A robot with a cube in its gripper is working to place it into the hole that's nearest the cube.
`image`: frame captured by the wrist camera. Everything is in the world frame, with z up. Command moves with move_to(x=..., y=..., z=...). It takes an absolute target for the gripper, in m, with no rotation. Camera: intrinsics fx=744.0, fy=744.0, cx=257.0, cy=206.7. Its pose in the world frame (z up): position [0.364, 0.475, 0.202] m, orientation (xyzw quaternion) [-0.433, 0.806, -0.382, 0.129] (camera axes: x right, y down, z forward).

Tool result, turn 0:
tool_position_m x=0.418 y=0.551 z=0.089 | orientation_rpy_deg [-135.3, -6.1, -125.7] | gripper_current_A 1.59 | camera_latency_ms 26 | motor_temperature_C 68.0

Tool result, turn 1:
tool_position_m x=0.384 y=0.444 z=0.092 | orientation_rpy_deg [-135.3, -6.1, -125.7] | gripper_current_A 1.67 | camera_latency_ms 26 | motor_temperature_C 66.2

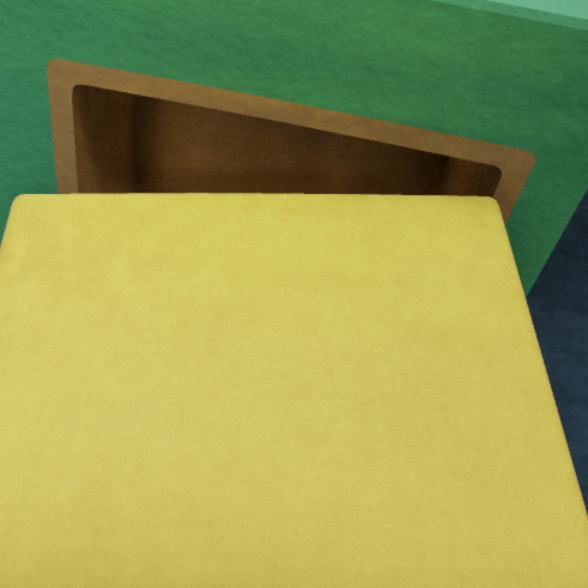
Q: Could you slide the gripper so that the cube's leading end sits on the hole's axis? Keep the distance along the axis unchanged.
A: move_to(x=0.385, y=0.445, z=0.091)

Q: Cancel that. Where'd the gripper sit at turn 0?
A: x=0.418 y=0.551 z=0.089
